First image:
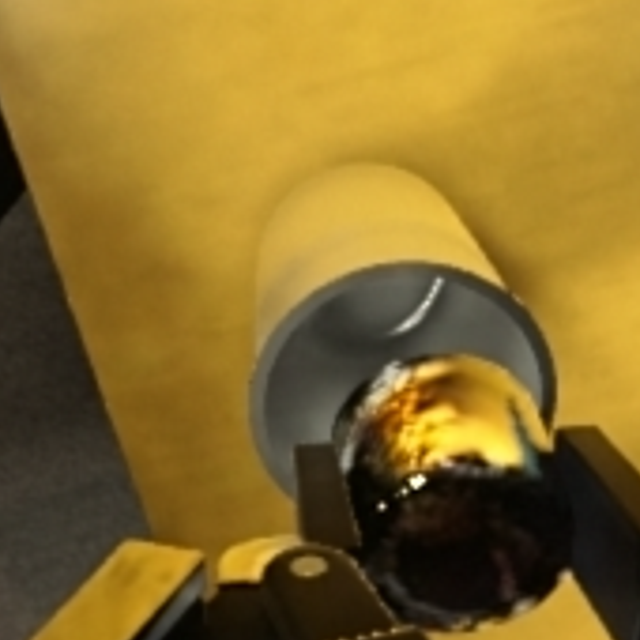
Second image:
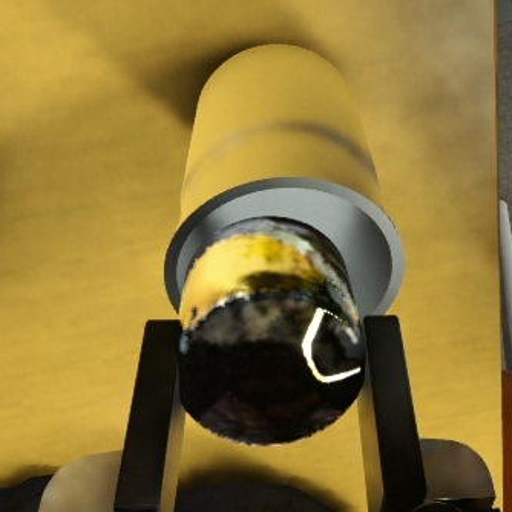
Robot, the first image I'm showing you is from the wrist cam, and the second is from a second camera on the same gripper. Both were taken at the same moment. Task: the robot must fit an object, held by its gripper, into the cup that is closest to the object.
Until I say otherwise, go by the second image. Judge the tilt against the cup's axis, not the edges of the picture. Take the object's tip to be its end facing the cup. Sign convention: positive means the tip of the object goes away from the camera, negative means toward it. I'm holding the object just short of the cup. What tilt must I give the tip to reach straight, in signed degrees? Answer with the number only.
-9
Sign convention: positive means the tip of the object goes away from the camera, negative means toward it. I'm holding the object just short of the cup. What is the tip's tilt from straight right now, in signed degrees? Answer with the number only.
9
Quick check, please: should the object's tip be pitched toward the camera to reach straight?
Yes
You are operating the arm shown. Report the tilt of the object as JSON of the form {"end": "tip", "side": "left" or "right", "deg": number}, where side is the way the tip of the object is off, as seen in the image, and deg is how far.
{"end": "tip", "side": "left", "deg": 2}
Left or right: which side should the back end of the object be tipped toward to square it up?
Left
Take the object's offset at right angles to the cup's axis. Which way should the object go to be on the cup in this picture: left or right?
right
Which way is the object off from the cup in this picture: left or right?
left
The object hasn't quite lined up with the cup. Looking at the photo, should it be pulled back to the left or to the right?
It should be pulled back to the right.
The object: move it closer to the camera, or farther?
Farther
